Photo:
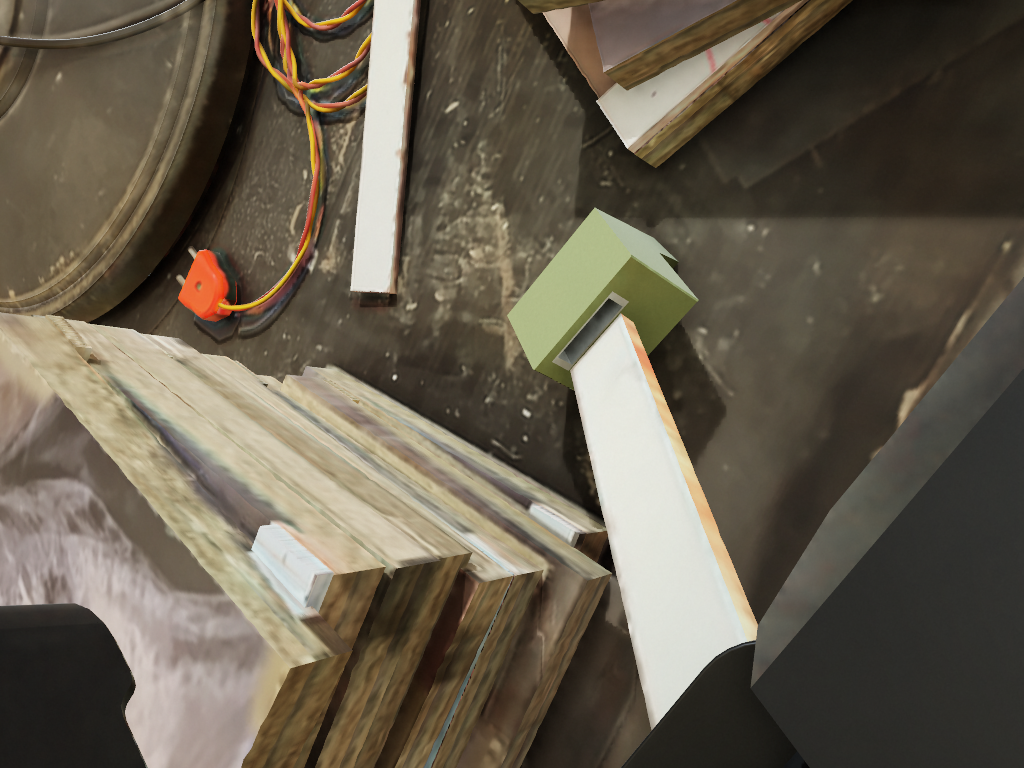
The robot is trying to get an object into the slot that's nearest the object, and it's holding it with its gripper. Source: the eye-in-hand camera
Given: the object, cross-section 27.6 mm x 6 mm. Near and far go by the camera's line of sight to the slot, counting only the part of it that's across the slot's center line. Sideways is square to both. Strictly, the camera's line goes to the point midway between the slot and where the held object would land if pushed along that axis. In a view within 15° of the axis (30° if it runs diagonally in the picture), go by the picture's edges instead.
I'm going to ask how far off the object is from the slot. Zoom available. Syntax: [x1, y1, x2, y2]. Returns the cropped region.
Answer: [430, 240, 840, 650]
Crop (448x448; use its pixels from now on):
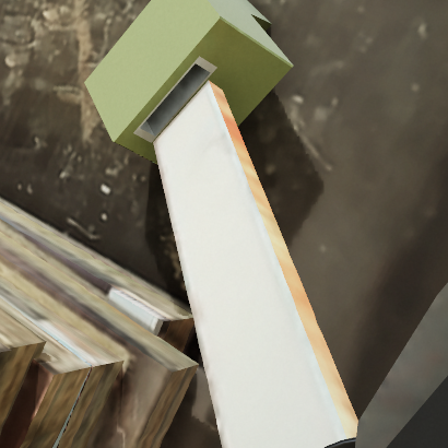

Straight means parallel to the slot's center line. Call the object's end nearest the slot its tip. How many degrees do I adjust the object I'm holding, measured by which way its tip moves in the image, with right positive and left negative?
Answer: -6°

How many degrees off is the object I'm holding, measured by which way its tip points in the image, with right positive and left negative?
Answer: 6°

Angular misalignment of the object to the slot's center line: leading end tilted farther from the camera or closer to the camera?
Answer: farther

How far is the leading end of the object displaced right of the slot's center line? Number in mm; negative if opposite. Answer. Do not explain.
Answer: +1

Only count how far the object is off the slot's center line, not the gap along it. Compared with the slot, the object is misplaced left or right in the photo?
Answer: Right
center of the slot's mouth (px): [174, 100]
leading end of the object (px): [187, 116]
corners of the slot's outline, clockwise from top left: [195, 63], [210, 72], [155, 136], [139, 128]
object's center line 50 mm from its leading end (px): [212, 197]
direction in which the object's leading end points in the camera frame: [-0.05, -0.49, 0.87]

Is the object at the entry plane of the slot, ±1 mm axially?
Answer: no
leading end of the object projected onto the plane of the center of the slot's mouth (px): [177, 99]
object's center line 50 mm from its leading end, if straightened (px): [247, 215]
